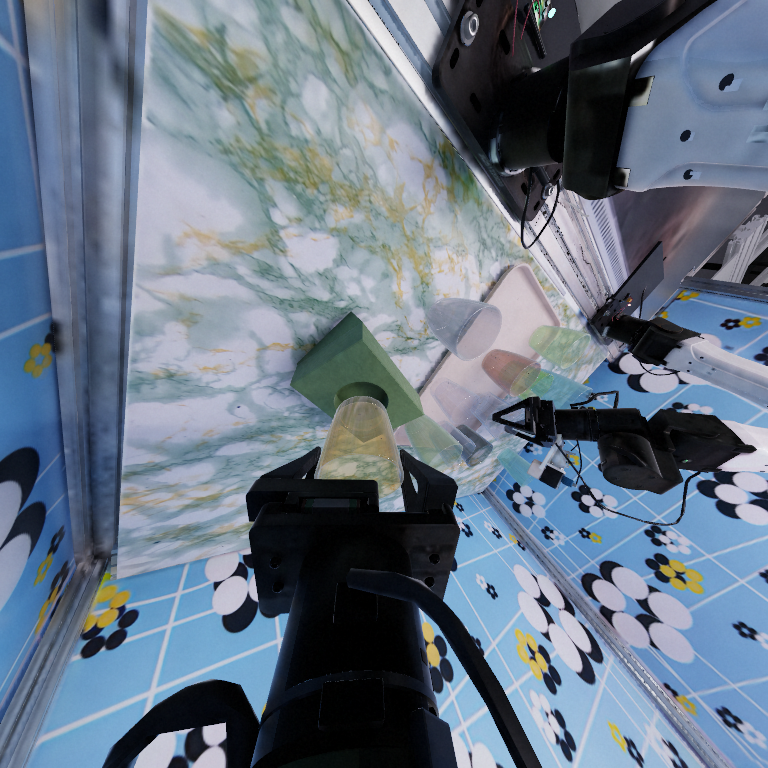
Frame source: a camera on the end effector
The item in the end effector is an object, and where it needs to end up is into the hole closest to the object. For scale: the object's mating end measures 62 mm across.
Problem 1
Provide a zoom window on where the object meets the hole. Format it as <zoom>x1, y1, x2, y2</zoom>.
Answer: <zoom>280, 300, 460, 480</zoom>
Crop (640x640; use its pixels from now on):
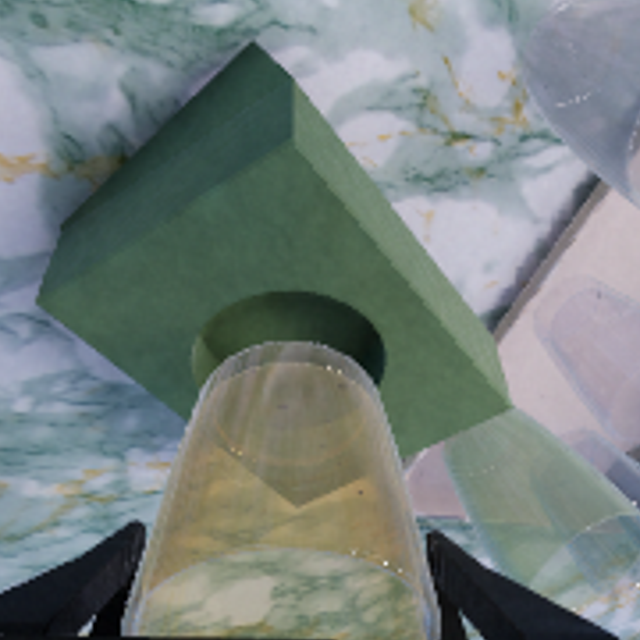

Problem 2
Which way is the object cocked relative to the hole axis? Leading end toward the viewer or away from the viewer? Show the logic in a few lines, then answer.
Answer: If it were straight, the object would be seen about 48° from end-on
It's seen about 45° from end-on
Its back end leans 48 - 45 = 3° toward the viewer, so its leading end points away from the viewer
So: Away

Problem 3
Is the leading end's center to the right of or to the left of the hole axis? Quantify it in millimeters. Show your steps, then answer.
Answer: Leading end at x=290, y=404, hole at x=289, y=365
Gap along the axis ≈ 24.2 mm
Pushed straight in, it lands at x=290, y=351
Its miss has a component of 0.6 px to the right
Scale that way ≈ 2.97 px/mm
Offset = 0.6 / 2.97 = 0.2 mm
So: Right, 0.2 mm

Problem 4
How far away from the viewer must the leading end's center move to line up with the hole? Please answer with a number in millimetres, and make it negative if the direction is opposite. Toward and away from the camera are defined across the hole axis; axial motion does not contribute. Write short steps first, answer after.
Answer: Leading end at x=290, y=404, hole at x=289, y=365
Gap along the axis ≈ 24.2 mm
Pushed straight in, it lands at x=290, y=351
Its miss has a component of 13.9 px toward the viewer
Scale that way ≈ 2.12 px/mm
Offset = 13.9 / 2.12 = 6.6 mm
So: 6.6
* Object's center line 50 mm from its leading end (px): x=287, y=539
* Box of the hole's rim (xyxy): [191, 290, 386, 428]
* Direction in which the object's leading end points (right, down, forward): [-0.07, -0.60, 0.80]
